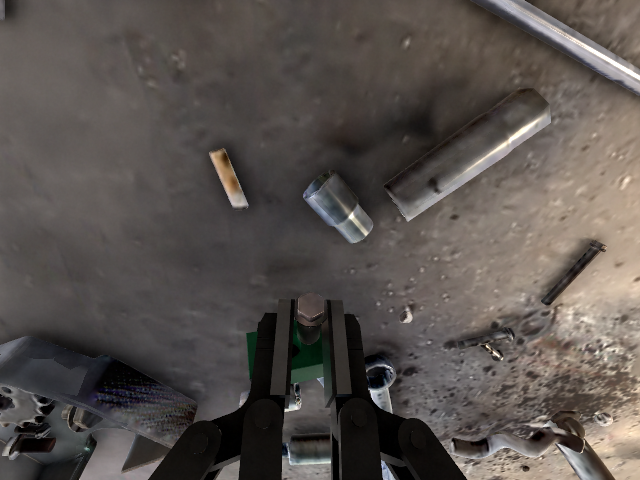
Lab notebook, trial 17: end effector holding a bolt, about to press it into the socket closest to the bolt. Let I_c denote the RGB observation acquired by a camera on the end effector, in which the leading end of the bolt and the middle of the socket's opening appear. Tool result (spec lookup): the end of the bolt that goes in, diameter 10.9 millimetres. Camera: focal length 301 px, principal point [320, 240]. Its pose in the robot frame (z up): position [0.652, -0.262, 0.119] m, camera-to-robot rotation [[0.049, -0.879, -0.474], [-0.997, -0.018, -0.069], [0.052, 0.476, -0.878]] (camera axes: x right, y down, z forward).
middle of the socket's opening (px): [288, 345]
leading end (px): [308, 333]
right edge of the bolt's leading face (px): [320, 333]
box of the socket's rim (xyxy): [275, 332, 301, 358]
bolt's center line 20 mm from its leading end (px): [310, 315]
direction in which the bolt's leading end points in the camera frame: [-0.07, 0.62, 0.78]
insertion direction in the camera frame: [-0.07, 0.58, 0.81]
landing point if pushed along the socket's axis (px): [307, 342]
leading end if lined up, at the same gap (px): [288, 336]
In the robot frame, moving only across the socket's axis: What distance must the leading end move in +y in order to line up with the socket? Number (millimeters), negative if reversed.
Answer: 9.5
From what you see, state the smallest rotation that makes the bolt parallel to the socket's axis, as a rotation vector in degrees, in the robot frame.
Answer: [0, -3, 0]
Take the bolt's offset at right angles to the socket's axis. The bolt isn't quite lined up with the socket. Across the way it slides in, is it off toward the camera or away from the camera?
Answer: away
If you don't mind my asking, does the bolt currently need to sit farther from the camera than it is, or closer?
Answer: closer
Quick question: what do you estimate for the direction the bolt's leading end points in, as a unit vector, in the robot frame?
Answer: [-0.92, 0.00, -0.39]
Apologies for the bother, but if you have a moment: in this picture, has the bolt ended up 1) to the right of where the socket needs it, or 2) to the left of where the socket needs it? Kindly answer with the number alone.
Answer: 1
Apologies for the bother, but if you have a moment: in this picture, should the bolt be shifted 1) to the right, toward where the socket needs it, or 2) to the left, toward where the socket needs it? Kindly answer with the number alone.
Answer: 2
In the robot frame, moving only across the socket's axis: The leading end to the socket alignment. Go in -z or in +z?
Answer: +z
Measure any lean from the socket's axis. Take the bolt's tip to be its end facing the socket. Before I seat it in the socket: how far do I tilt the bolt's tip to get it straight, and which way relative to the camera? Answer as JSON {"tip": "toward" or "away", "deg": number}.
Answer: {"tip": "away", "deg": 3.1}
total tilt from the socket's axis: 3.1 degrees
